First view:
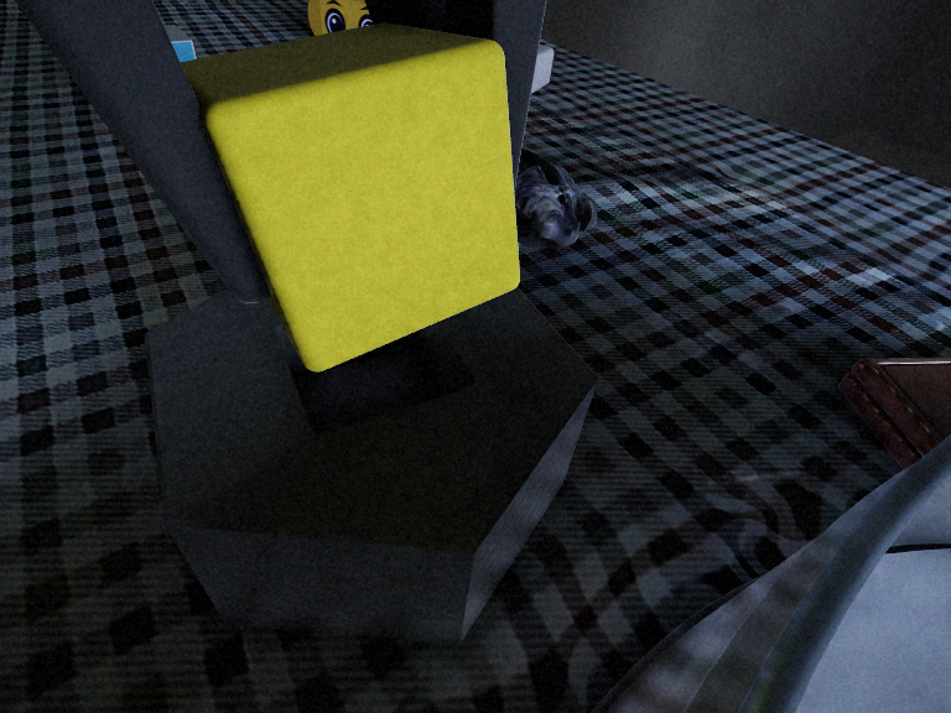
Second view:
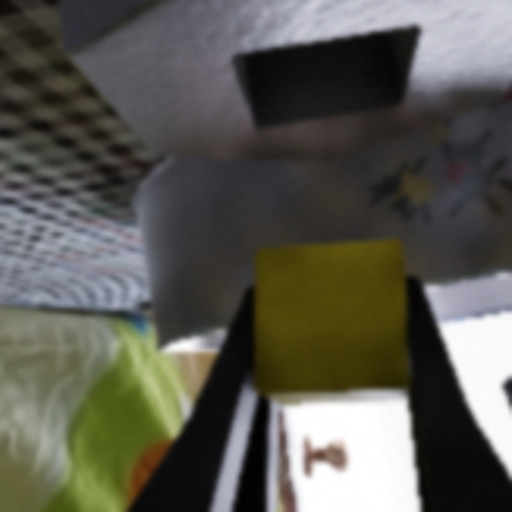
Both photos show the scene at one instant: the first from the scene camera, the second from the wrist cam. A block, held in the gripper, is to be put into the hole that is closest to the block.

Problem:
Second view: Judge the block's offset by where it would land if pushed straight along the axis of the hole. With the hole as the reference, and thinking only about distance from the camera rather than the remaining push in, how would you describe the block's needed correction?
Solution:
Closer to the camera

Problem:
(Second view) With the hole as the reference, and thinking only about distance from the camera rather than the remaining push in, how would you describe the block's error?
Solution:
Further from the camera than the target

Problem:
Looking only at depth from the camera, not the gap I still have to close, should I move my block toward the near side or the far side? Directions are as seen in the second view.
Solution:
Toward the near side.

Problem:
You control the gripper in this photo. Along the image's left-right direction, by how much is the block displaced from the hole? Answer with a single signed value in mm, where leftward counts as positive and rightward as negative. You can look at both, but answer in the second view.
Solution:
+4.4 mm

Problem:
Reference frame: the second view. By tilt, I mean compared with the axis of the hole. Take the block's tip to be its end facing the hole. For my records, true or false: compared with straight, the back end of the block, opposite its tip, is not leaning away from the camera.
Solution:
True

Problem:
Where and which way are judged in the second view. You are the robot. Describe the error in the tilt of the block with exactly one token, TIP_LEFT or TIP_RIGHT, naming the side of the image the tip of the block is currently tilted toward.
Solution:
TIP_RIGHT

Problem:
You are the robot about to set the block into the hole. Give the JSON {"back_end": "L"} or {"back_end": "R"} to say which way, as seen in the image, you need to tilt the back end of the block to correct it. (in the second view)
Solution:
{"back_end": "R"}
